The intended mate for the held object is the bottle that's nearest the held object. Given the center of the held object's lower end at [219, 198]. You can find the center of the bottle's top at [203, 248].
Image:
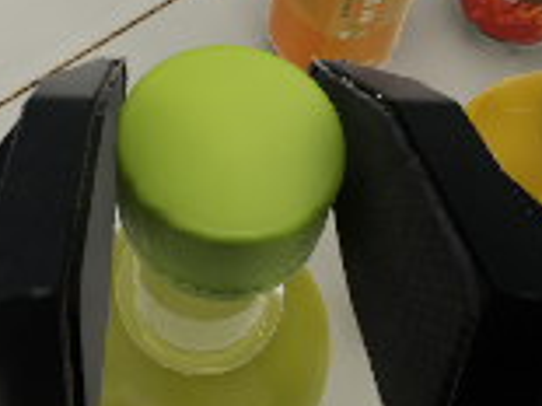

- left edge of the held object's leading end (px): [119, 184]
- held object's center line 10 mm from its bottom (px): [225, 163]
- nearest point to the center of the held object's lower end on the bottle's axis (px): [209, 185]
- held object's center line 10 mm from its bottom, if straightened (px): [224, 163]
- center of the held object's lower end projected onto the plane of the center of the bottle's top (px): [212, 259]
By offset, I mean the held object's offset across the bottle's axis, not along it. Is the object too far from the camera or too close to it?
Too close to the camera, by 1.8 mm.
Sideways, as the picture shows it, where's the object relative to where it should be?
Too far right
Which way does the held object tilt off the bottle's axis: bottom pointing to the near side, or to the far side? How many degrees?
0°
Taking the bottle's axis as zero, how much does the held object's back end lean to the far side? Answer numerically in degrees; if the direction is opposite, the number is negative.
0
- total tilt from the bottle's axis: 1°
